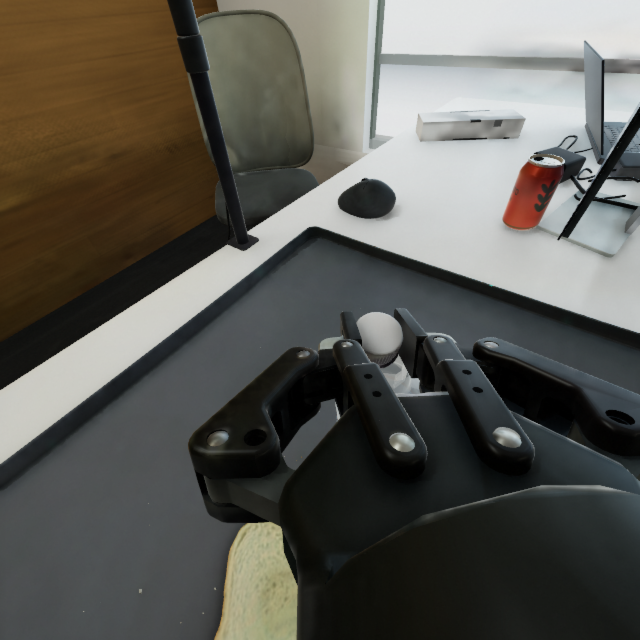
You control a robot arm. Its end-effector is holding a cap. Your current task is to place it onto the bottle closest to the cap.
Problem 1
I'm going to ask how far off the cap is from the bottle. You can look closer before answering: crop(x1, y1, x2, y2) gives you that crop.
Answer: crop(310, 290, 430, 410)
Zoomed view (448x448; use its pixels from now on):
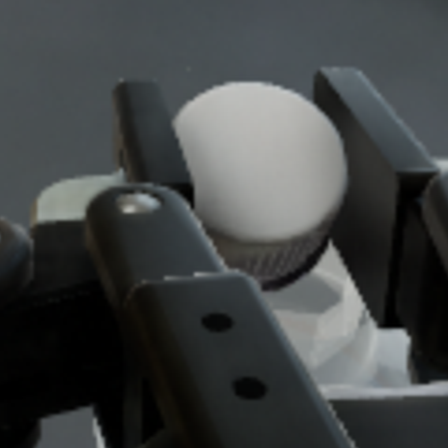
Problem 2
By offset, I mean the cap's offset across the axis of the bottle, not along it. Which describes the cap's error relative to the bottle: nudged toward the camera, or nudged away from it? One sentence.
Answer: It's nudged away from the camera.
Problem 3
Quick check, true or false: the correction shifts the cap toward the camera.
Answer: True
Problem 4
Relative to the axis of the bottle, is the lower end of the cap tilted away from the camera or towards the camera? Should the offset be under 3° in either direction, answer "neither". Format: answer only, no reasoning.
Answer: away
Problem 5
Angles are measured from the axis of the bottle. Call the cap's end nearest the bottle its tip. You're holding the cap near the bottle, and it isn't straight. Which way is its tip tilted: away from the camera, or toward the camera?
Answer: away
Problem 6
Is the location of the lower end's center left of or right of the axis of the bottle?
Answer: left
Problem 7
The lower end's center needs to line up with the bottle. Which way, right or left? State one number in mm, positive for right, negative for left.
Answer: 10
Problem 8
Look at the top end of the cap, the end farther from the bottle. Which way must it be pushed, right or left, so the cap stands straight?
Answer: Left
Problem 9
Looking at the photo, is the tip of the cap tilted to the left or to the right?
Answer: To the left.
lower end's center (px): (239, 209)
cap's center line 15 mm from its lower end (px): (255, 162)
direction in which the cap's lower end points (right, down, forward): [0.01, 0.51, 0.86]
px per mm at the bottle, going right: 6.8
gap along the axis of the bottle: 7 mm
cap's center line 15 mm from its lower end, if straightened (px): (247, 143)
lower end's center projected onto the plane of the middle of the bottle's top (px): (235, 238)
